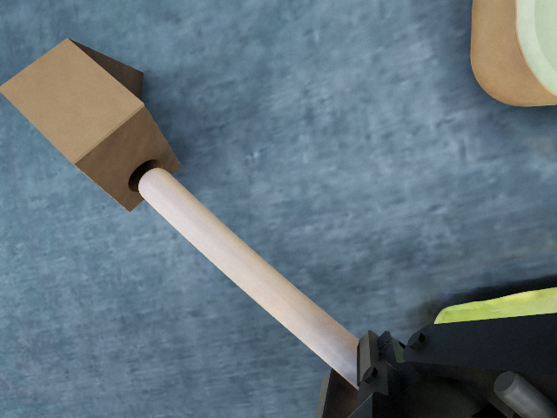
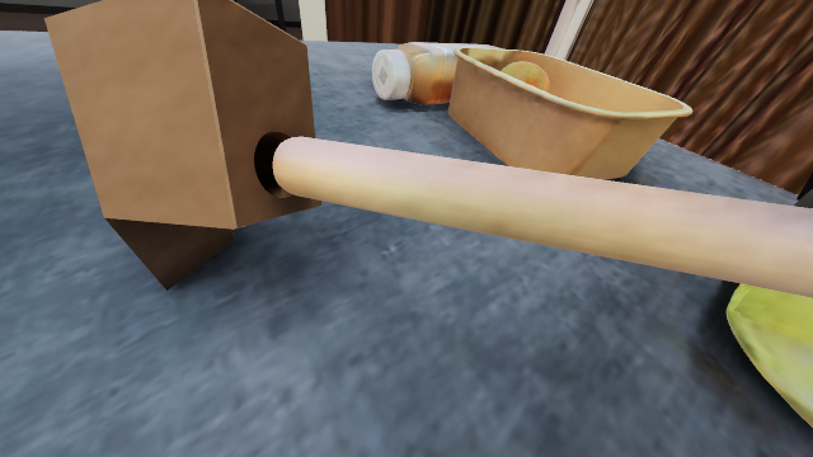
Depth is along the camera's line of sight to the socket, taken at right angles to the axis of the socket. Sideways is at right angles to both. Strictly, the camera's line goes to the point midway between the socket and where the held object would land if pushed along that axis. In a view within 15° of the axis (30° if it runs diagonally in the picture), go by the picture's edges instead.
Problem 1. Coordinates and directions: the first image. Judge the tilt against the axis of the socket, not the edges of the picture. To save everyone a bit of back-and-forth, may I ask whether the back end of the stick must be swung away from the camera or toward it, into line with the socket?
Toward
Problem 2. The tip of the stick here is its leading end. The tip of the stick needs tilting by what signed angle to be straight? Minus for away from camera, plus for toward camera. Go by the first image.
-9°
